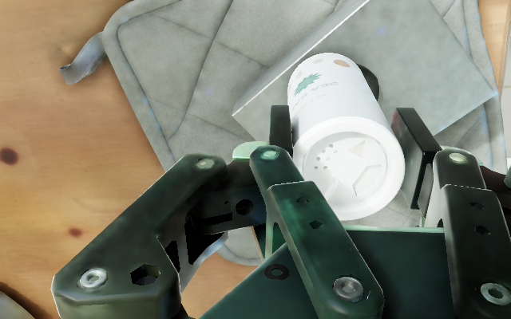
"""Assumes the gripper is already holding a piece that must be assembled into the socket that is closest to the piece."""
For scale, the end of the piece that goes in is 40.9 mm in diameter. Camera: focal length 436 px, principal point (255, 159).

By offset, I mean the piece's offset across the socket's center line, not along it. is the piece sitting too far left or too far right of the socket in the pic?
too far left

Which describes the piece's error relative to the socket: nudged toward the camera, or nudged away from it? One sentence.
It's nudged toward the camera.

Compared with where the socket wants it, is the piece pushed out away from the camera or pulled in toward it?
Pulled in
